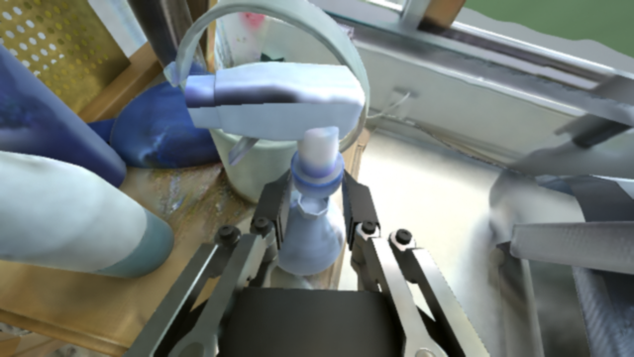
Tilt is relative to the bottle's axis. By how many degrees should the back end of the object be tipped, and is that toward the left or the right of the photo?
7.2°, toward the right.

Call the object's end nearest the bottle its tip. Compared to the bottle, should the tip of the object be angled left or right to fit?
Left.

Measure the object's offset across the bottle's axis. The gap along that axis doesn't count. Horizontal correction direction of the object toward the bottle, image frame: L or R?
R

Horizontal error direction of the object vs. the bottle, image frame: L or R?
L
